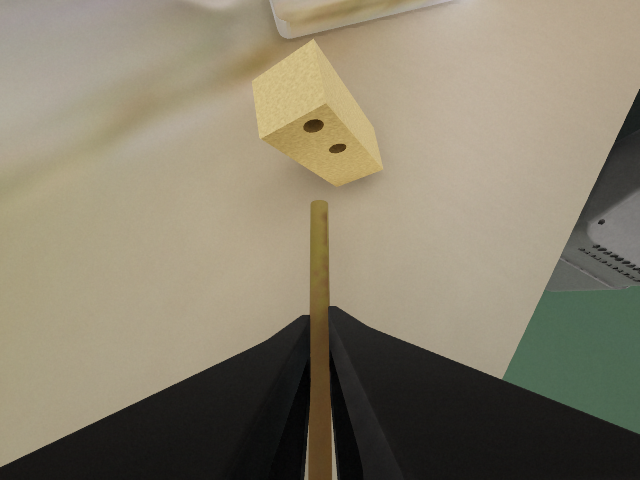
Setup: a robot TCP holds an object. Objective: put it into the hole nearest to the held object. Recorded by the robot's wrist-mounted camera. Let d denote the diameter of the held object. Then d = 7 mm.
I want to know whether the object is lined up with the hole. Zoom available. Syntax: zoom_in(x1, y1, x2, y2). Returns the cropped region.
zoom_in(190, 60, 450, 320)
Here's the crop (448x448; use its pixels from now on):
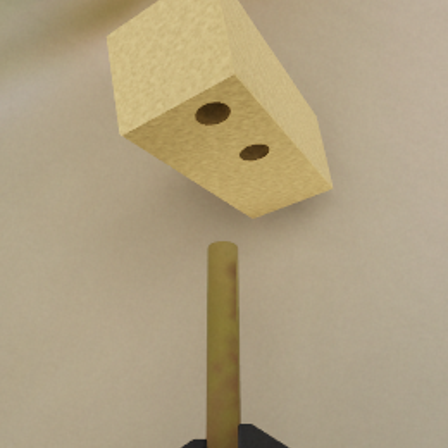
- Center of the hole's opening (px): [212, 114]
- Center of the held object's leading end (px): [222, 247]
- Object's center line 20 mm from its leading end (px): [223, 333]
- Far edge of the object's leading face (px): [223, 253]
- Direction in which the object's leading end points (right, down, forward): [0.00, -0.95, 0.30]
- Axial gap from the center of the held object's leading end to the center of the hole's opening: 29.7 mm
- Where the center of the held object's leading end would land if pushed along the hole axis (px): [201, 130]
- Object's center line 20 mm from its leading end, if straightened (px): [238, 334]

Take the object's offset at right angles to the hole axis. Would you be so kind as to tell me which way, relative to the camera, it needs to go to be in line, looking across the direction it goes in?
Toward the camera

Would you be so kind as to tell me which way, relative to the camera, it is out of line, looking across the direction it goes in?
Away from the camera

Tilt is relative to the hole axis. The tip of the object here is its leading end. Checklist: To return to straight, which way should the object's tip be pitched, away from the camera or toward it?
The tip should be pitched 6° toward the camera.

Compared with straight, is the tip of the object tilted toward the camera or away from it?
The tip is tilted 6° away from the camera.

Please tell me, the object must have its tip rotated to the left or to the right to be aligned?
To the left.

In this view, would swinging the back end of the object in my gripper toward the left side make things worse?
Yes

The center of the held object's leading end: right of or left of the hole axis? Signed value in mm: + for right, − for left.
-3.1
